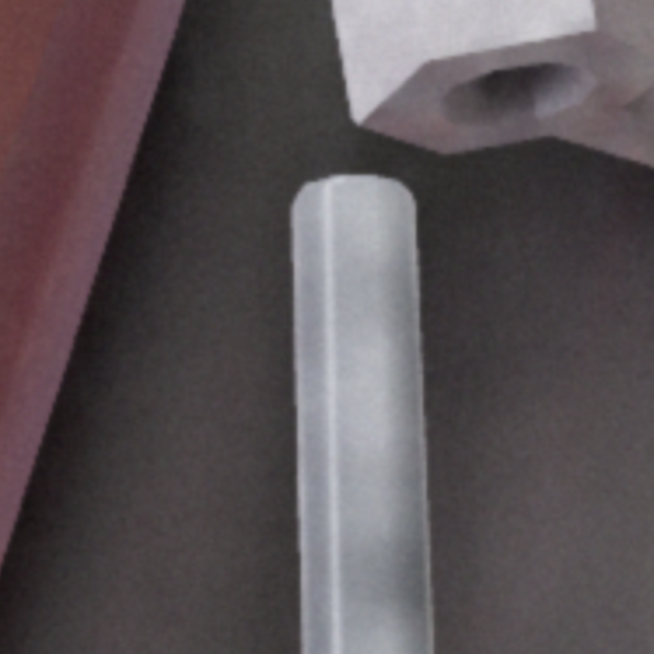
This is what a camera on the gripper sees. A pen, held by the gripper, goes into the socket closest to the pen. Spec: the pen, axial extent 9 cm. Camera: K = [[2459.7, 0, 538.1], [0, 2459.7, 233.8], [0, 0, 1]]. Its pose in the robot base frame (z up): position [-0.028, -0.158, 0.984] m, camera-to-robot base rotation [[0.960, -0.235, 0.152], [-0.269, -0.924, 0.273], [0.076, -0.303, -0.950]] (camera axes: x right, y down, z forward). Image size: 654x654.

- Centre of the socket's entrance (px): (517, 95)
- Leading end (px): (353, 190)
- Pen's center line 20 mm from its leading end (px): (365, 562)
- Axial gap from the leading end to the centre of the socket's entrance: 4.8 mm
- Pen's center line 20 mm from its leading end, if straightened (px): (416, 558)
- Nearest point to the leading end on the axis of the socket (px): (533, 177)
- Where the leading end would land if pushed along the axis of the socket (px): (338, 106)

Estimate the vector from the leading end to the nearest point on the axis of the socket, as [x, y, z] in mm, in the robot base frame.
[9.9, -0.9, -2.5]

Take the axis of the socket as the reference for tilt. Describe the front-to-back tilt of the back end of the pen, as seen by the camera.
Leaning toward the camera

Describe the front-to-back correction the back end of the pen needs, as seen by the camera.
Leaning away from the camera

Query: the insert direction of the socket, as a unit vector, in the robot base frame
[0.09, 1.00, 0.00]

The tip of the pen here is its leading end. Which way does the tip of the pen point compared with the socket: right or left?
Right

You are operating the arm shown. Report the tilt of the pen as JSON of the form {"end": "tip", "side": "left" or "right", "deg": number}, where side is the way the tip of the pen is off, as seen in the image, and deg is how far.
{"end": "tip", "side": "right", "deg": 7}

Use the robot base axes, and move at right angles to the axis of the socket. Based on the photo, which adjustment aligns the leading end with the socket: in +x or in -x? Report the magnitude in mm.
+x, 9.9 mm

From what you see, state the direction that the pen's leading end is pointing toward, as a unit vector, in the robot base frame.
[0.22, 0.98, -0.03]

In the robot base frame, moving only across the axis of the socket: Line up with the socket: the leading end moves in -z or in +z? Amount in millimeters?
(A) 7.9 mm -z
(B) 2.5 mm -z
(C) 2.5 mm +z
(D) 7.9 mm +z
B

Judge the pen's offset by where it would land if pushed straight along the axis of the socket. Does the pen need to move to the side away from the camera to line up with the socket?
Yes

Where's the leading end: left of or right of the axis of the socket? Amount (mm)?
Left, 9.6 mm
